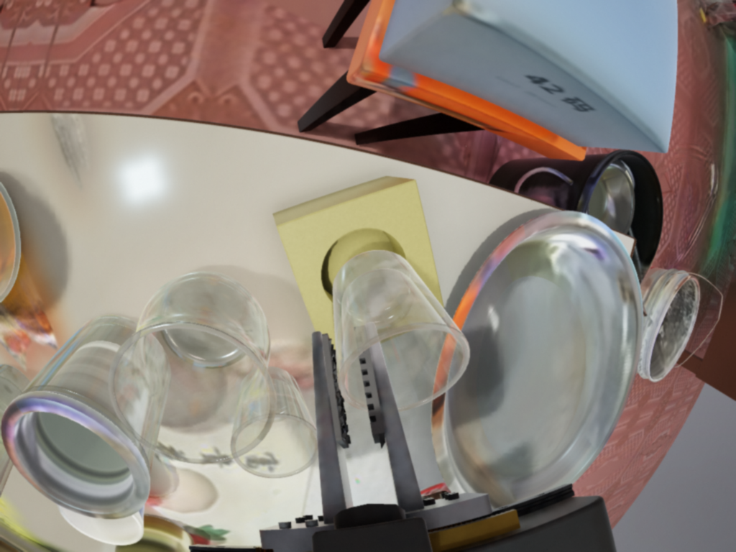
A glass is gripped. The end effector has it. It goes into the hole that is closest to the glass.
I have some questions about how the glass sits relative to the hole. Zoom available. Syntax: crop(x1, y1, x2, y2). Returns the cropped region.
crop(270, 160, 540, 430)
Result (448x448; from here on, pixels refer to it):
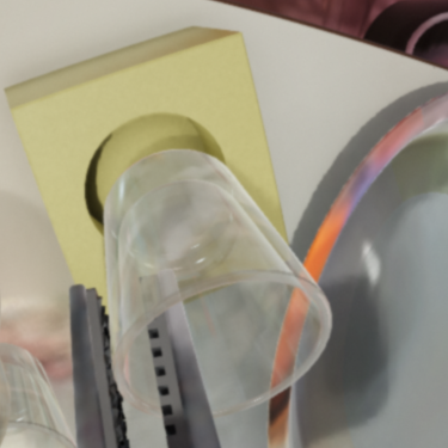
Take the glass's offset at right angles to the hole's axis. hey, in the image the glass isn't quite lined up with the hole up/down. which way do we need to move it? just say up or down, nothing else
up
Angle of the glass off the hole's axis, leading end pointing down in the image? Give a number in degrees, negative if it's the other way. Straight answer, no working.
-18
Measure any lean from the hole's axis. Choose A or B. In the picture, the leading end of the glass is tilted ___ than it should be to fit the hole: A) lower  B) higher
B
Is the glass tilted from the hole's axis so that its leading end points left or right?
Right
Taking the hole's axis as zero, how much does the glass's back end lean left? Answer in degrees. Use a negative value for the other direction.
4
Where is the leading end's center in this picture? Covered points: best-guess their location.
(170, 205)
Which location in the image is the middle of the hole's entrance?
(158, 186)
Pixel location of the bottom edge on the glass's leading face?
(166, 256)
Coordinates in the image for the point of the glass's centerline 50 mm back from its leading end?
(221, 342)
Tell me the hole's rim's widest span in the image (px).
148 px
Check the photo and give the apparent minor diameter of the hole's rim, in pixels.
135 px
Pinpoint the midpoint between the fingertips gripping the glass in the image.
(126, 302)
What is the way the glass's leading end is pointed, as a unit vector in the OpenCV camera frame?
[-0.21, -0.58, 0.79]
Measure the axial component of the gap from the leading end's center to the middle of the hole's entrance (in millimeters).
7.0 mm
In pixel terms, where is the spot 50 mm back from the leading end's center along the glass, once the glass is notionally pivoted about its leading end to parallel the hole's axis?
(245, 282)
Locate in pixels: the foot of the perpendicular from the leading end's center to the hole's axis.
(165, 193)
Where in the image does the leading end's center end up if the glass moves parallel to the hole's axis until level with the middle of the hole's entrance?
(163, 197)
